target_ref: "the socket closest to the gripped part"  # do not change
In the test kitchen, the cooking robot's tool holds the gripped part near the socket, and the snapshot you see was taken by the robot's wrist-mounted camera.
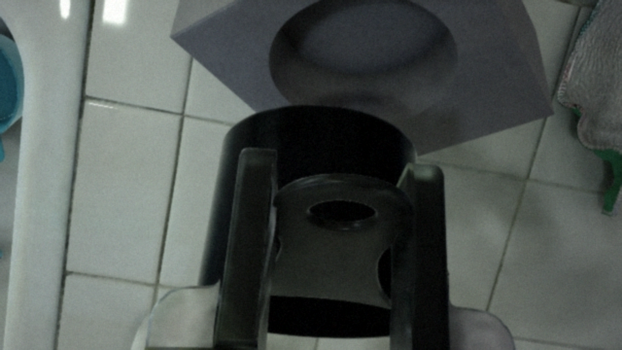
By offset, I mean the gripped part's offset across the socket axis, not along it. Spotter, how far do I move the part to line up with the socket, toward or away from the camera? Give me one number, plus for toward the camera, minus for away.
+3.6 mm

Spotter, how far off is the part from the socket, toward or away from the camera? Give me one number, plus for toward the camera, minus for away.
-3.6 mm

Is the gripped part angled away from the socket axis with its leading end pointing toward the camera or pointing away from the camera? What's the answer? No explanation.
Toward

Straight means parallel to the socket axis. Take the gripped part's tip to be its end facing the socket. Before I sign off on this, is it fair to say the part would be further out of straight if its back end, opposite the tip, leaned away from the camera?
Yes

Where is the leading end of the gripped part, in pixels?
x=319, y=151

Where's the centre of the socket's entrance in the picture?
x=361, y=69

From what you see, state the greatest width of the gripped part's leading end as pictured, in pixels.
190 px

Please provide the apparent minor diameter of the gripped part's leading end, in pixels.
86 px

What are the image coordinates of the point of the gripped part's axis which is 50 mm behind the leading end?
x=310, y=286

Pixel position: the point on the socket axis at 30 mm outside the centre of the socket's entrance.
x=360, y=129

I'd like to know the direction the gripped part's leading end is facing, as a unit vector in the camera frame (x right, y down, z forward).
[0.07, -0.91, 0.41]

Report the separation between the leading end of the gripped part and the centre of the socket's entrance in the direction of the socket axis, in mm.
38.2 mm

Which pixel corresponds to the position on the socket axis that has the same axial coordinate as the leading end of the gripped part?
x=360, y=147

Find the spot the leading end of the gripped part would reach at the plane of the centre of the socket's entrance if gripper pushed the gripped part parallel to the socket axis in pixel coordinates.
x=324, y=74
